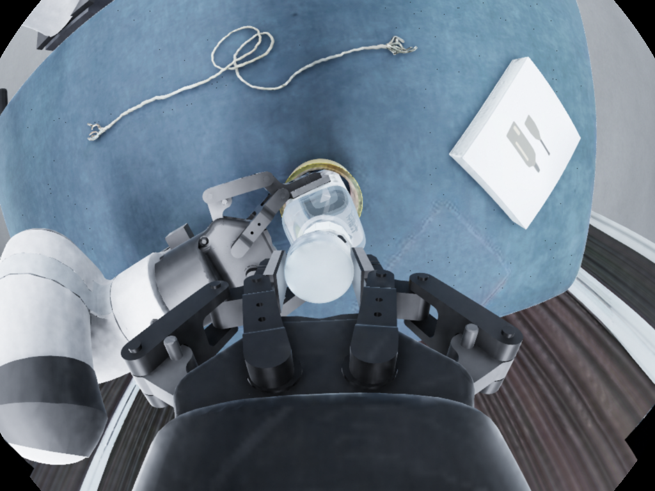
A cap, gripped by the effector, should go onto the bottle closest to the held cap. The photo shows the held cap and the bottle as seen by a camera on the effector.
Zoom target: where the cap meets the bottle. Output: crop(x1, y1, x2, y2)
crop(260, 200, 400, 340)
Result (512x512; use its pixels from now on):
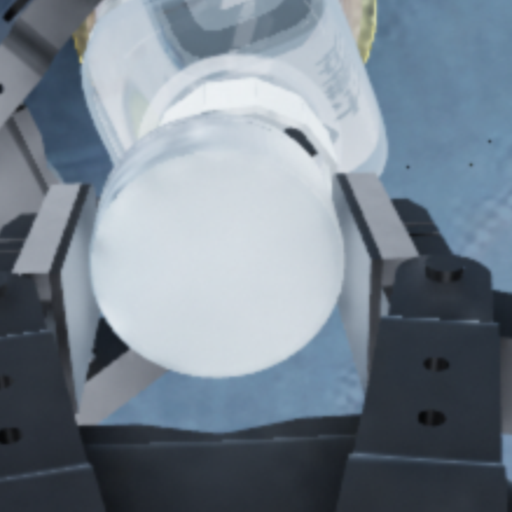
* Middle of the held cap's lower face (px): (215, 226)
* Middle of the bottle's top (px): (242, 199)
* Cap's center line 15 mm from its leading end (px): (216, 263)
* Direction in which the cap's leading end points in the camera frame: [-0.04, -0.33, 0.94]
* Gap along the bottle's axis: 3 mm
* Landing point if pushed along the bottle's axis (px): (215, 217)
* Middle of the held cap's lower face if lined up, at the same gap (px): (242, 207)
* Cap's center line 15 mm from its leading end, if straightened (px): (216, 269)
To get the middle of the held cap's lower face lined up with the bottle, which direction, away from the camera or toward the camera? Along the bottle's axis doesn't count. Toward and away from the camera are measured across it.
Toward
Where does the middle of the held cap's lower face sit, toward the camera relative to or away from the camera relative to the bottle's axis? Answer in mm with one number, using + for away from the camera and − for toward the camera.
3
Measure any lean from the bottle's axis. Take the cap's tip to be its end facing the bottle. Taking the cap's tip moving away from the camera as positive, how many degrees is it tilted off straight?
4.4°
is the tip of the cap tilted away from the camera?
yes
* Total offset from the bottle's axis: 6 mm
